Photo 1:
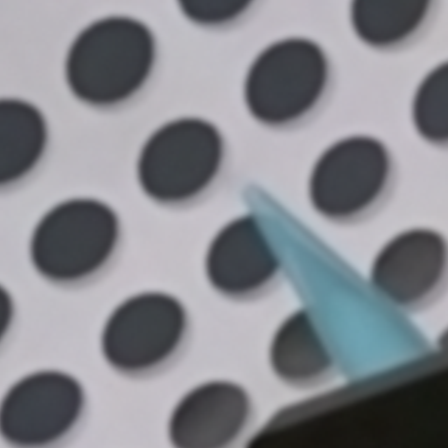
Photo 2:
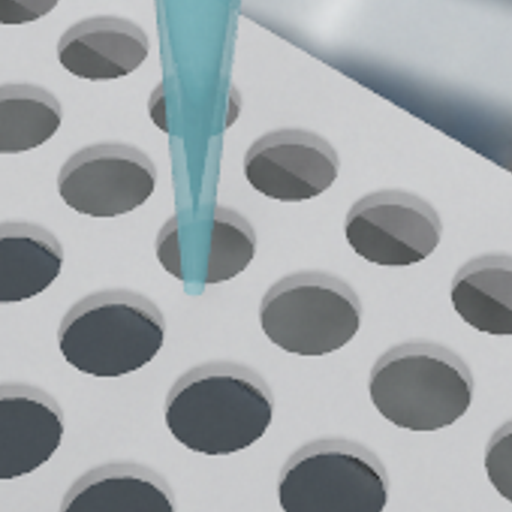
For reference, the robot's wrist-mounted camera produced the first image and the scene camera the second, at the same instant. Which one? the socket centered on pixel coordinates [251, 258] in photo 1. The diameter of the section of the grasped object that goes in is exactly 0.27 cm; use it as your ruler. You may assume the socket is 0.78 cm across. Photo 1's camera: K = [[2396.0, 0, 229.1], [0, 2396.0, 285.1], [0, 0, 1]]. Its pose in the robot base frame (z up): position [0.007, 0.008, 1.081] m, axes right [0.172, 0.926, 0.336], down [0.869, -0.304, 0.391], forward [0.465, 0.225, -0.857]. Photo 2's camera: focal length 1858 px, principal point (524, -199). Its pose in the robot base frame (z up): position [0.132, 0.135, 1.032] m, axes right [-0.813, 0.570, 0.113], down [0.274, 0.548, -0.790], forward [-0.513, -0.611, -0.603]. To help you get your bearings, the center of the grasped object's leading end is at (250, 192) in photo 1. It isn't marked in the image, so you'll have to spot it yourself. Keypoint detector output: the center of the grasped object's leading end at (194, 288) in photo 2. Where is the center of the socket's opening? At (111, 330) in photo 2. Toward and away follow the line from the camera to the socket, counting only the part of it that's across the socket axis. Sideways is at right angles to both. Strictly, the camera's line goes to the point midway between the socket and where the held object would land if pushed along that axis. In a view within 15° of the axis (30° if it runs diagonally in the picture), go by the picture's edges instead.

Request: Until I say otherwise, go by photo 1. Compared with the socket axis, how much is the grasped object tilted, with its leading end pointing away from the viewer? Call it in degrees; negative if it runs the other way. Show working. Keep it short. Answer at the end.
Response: If it were straight, the grasped object would be seen about 30° from end-on
It's seen about 26° from end-on
Its back end leans 30 - 26 = 4° toward the viewer, so its leading end points away from the viewer
So: 4

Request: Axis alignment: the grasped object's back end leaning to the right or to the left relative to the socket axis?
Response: left

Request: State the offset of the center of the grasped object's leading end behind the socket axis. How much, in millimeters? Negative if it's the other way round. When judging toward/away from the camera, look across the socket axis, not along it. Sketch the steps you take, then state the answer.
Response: Photo 1: leading end at (250, 192), socket at (251, 258)
Photo 2: leading end at (194, 288), socket at (111, 330)
Let g be the gap along the axis, d the offset away from photo 1's camera, and s the offset to the right in photo 1
s ≈ 3.6 mm
In photo 1 it looks -4.0 mm out along the axis: 0.51 g + 0.86 d - 0.02 s = -4.0
In photo 2 it looks 2.5 mm out along the axis: 0.6 g - 0.63 d - 0.49 s = 2.5
Solving: g = 1.4 mm, d = -5.4 mm
So: -5.4
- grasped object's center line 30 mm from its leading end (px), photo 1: (374, 341)
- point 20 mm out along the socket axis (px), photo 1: (343, 361)
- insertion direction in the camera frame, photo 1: [-0.34, -0.39, 0.86]
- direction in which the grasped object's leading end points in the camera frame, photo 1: [-0.28, -0.38, 0.88]
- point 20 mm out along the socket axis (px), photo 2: (105, 150)
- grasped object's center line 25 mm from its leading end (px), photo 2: (198, 38)
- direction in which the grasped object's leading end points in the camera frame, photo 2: [-0.11, 0.83, 0.55]
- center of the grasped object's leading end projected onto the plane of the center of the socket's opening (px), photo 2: (194, 300)
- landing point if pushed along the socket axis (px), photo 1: (244, 185)

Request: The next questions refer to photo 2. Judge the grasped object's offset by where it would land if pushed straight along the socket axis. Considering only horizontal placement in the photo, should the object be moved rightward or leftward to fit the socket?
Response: It should be moved leftward.

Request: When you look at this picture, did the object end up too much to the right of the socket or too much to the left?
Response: right
